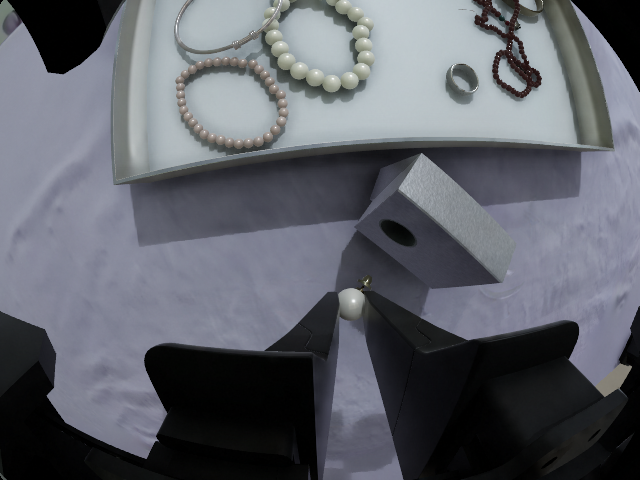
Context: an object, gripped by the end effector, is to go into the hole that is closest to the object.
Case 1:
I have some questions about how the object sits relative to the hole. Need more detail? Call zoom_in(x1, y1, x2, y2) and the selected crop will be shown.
zoom_in(310, 170, 490, 350)
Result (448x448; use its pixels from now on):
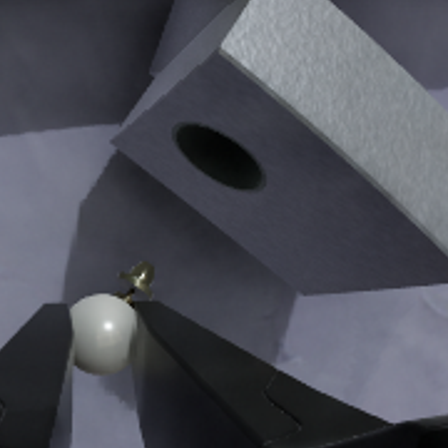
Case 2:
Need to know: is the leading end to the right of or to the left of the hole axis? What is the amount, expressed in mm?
0.0 mm
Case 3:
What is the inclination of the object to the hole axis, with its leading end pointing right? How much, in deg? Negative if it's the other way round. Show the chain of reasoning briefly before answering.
Leading end at (149, 264)
20 mm back along its center line: (80, 365)
If it were straight, that would be at (80, 365)
The difference has a component of 0.1 px right
At about 6.32 px/mm, that's 0.1 / 6.32 = 0.0 mm
Its back end leans asin(0.0 / 20) = 0° that way
So: 0
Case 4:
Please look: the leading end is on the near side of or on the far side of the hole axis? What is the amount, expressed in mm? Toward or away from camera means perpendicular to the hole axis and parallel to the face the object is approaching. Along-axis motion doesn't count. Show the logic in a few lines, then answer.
Leading end at (149, 264), hole at (218, 158)
Gap along the axis ≈ 21.3 mm
Pushed straight in, it lands at (214, 163)
Its miss has a component of 6.6 px to the far side
Scale that way ≈ 2.45 px/mm
Offset = 6.6 / 2.45 = 2.7 mm
So: 2.7 mm to the far side
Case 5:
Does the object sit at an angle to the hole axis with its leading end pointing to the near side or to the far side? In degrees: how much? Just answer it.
0°
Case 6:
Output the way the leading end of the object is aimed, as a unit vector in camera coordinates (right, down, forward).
[0.58, -0.77, 0.26]
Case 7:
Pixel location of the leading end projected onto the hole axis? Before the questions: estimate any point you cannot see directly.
(152, 260)
